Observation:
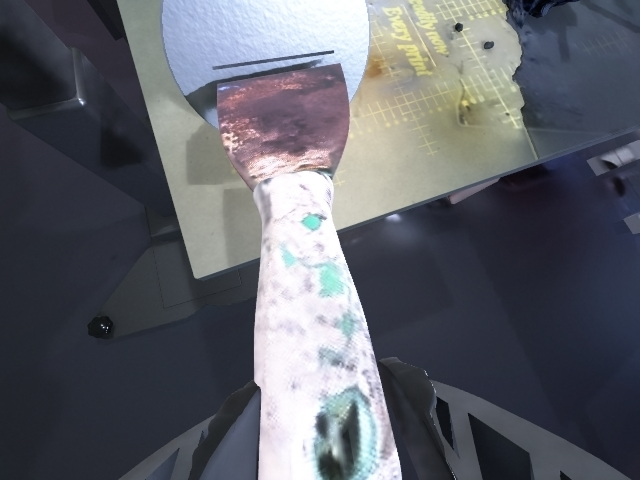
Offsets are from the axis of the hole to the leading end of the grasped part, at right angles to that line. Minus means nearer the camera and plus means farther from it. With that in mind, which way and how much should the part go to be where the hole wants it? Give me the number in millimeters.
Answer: -3.5 mm

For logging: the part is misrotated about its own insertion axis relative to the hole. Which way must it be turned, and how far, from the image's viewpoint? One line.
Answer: clockwise 4 degrees

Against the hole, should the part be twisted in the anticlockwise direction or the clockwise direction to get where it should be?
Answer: clockwise

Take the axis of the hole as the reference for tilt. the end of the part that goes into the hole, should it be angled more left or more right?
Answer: left
